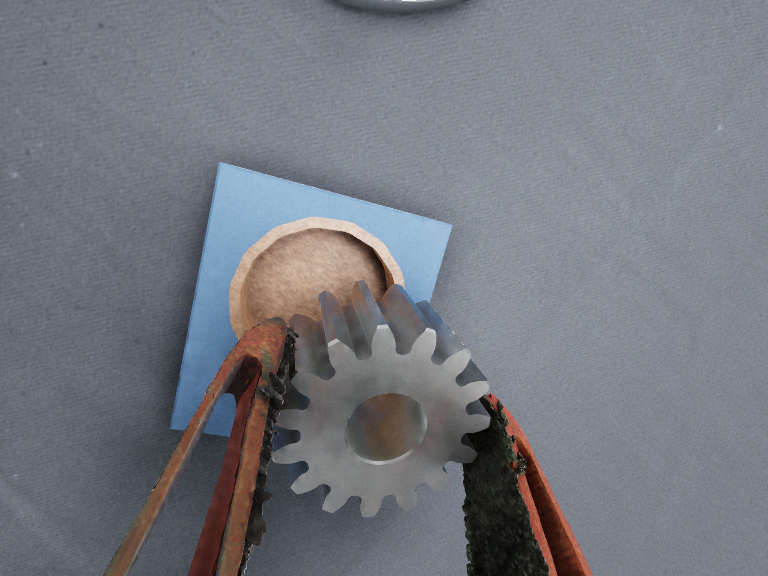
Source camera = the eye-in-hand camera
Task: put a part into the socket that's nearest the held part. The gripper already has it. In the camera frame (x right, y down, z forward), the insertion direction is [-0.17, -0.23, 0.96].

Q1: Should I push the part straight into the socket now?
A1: No. Tilt the part's rear end 6° closer to the camera, pivoting on its leading end. Move the part 0.0076 m left and 0.0107 m closer to the camera. Then slide it straight in.
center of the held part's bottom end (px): (364, 363)
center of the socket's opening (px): (320, 306)
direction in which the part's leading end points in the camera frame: [-0.20, -0.33, 0.92]
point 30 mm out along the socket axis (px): (325, 345)
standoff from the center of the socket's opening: 0.0200 m
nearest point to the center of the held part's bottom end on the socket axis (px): (323, 329)
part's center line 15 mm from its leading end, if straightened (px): (373, 392)
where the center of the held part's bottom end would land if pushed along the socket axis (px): (355, 335)
